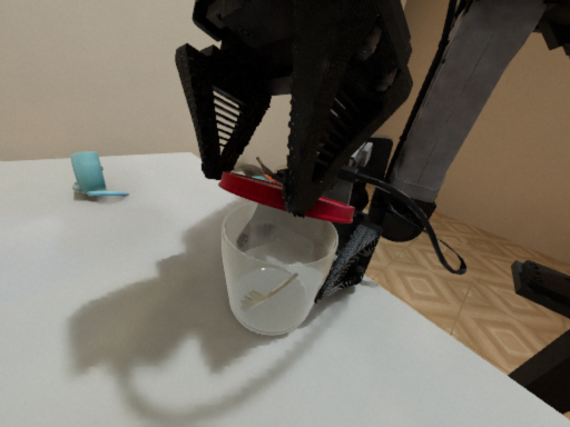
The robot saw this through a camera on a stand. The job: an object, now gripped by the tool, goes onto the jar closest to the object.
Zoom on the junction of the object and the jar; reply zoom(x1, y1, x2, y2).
zoom(170, 140, 410, 380)
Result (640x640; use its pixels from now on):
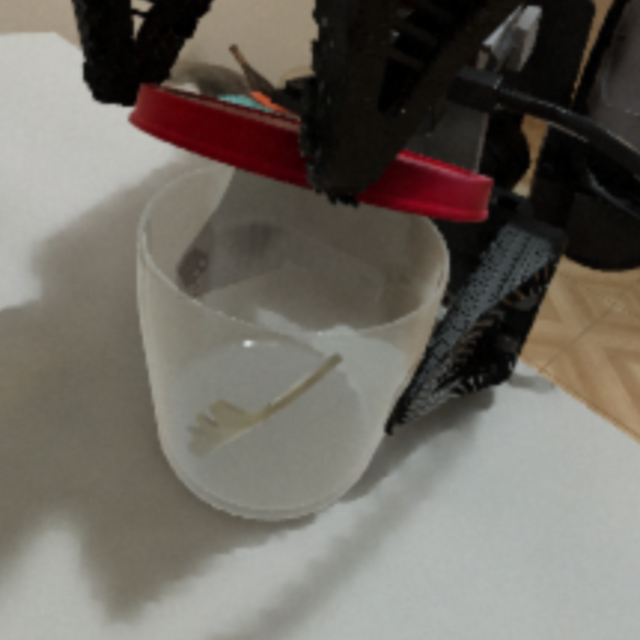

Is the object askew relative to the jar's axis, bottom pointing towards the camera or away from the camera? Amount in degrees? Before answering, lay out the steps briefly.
If it were straight, the object would be seen about 64° from end-on
It's seen about 84° from end-on
Its tail end leans 84 - 64 = 20° away from the camera, so its bottom points towards the camera
=> 20° towards

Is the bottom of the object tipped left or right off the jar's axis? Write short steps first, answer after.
Bottom at (309, 164)
10 mm back along its center line: (318, 130)
If it were straight, that would be at (314, 131)
The difference has a component of 4.3 px right
At about 3.65 px/mm, that's 4.3 / 3.65 = 1.2 mm
Its tail end leans asin(1.2 / 10) = 7° that way, so its bottom points left
=> Left

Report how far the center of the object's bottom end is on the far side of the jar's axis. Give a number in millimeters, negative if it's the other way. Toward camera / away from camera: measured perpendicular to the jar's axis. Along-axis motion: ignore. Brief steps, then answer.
Bottom at (309, 164), jar at (297, 226)
Gap along the axis ≈ 21.0 mm
Pushed straight on, it lands at (299, 227)
Its miss has a component of 0.3 px towards the camera
Scale that way ≈ 1.79 px/mm
Offset = 0.3 / 1.79 = 0.2 mm
=> -0.2

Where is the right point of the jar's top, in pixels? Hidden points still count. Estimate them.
(449, 249)

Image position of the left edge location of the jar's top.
(146, 203)

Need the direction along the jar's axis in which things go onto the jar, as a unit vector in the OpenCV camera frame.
[-0.14, 0.86, 0.49]

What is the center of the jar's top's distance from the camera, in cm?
16.6 cm

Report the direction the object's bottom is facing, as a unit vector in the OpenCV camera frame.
[-0.27, 0.95, 0.15]
